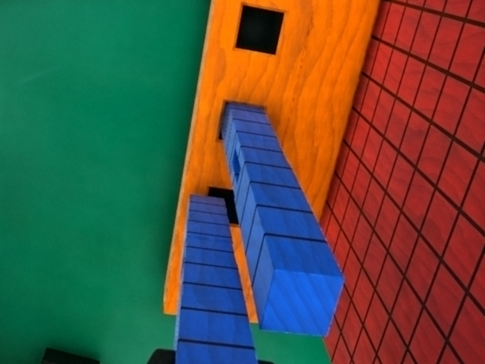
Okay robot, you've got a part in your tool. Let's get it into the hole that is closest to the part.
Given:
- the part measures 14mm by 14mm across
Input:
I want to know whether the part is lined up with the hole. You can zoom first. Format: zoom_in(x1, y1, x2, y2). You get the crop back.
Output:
zoom_in(110, 150, 270, 310)
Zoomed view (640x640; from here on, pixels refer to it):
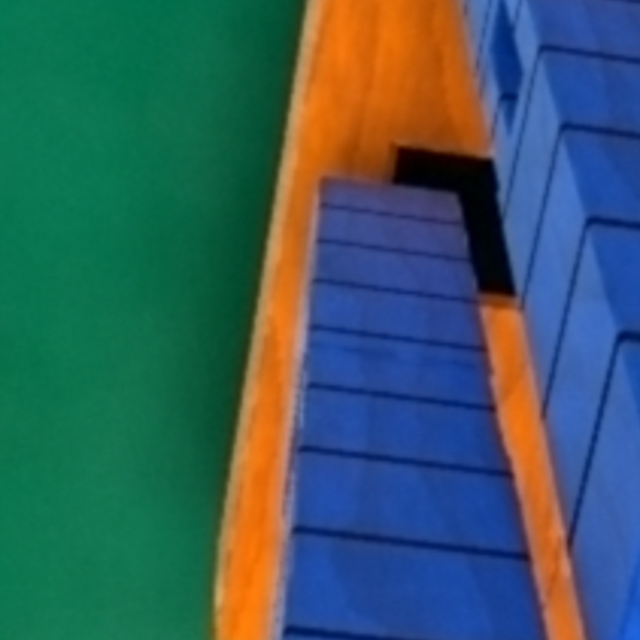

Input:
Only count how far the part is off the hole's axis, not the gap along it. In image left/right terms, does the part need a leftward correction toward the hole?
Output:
No

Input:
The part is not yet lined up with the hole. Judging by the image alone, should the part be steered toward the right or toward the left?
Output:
Toward the right

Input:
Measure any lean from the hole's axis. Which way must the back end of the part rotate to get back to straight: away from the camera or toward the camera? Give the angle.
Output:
Away from the camera, 13°

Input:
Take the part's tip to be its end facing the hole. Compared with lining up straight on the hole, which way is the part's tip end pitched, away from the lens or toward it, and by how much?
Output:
Away from the lens, 13°

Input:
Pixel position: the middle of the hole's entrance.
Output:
(460, 227)

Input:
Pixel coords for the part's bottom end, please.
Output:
(379, 250)

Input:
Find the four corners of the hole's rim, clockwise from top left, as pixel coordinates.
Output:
(395, 144), (552, 166), (522, 306), (369, 287)

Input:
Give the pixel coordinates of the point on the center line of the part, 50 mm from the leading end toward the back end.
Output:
(385, 402)

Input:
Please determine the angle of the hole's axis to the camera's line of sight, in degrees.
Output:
26°

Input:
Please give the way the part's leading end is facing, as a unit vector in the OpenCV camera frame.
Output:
[-0.08, -0.18, 0.98]

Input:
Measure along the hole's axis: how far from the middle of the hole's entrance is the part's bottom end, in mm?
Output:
4.4 mm

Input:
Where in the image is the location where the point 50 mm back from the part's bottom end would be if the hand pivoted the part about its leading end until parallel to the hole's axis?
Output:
(399, 526)

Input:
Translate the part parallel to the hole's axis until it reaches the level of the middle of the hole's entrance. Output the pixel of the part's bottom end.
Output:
(377, 231)

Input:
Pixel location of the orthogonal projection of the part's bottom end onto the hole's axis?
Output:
(463, 246)

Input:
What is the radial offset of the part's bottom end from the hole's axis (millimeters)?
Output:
8.5 mm
